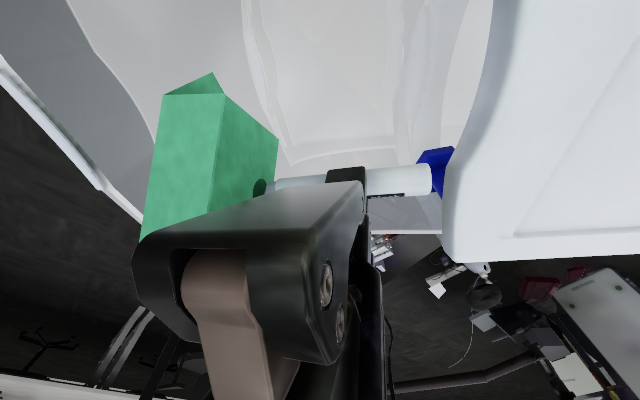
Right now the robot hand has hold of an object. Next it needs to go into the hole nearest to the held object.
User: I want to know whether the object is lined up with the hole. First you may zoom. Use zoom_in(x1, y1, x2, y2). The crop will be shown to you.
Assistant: zoom_in(210, 150, 310, 250)
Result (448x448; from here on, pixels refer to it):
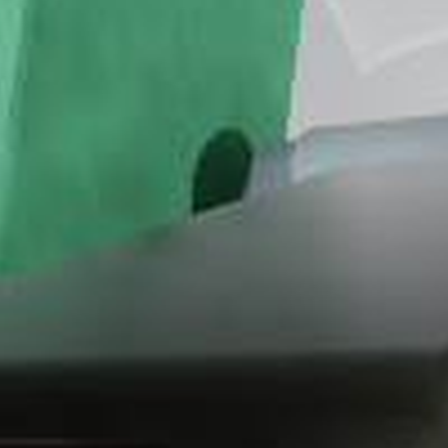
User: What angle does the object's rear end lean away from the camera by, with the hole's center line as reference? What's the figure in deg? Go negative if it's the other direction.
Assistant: -3
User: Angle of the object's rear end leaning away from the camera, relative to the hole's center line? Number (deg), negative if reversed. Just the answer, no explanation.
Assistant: -3
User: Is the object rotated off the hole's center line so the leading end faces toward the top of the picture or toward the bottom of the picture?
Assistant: down
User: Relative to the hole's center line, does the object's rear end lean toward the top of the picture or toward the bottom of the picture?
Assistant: up
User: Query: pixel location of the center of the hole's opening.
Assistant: (227, 194)
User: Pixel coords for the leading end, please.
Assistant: (244, 193)
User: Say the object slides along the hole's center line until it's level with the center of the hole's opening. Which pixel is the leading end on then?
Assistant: (219, 191)
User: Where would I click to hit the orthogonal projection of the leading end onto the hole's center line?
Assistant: (252, 196)
